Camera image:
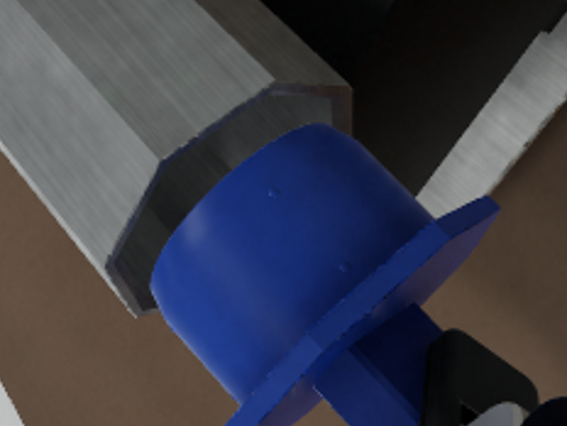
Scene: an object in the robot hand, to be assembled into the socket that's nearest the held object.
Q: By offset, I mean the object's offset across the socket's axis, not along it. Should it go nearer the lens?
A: No
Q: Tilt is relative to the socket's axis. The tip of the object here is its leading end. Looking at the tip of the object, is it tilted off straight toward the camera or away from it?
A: Toward
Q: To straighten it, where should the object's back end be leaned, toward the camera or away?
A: It should be leaned toward the camera.
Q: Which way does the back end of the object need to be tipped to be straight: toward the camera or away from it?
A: The back end needs to be tipped toward the camera.
